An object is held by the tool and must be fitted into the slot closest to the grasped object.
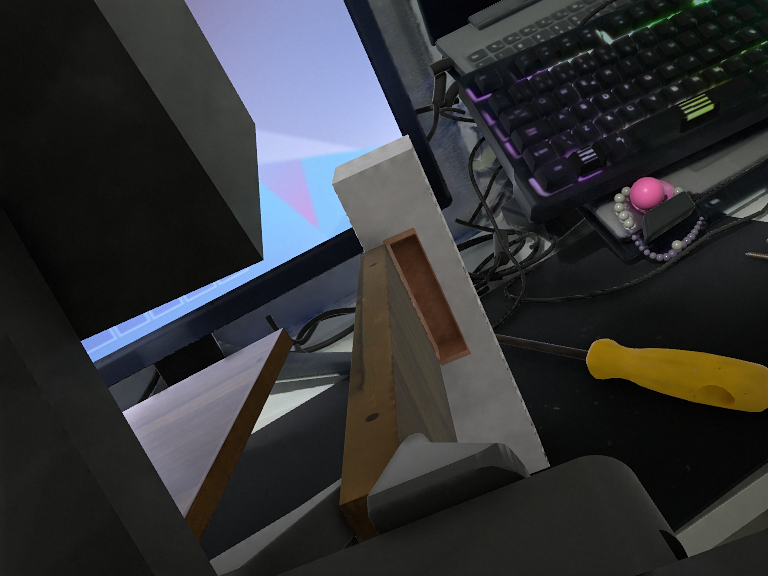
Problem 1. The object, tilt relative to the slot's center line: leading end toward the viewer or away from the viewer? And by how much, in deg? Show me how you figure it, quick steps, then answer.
Leading end at x=400, y=309
50 mm back along its center line: x=404, y=346
If it were straight, that would be at x=405, y=357
The difference has a component of 10.7 px toward the viewer
At about 2.17 px/mm, that's 10.7 / 2.17 = 4.9 mm
Its tail end leans asin(4.9 / 50) = 6° that way, so its leading end points away from the viewer
Final answer: away, 6°

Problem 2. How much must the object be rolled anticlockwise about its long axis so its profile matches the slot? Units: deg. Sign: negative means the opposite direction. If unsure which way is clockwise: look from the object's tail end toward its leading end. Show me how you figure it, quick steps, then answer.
Across its leading end, its midline runs from x=388, y=314 to x=413, y=304
Matched to the slot, that would run from x=388, y=314 to x=412, y=304
So it's rolled about 0°
Final answer: 0

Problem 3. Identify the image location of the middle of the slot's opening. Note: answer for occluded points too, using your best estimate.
x=428, y=299

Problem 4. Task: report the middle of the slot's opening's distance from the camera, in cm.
35.3 cm

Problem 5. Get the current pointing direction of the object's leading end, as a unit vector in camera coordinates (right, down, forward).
[-0.01, -0.28, 0.96]

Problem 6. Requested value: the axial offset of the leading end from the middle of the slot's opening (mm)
9.8 mm

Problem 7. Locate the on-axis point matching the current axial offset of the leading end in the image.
x=429, y=307

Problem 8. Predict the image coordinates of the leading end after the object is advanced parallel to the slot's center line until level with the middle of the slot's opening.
x=399, y=301
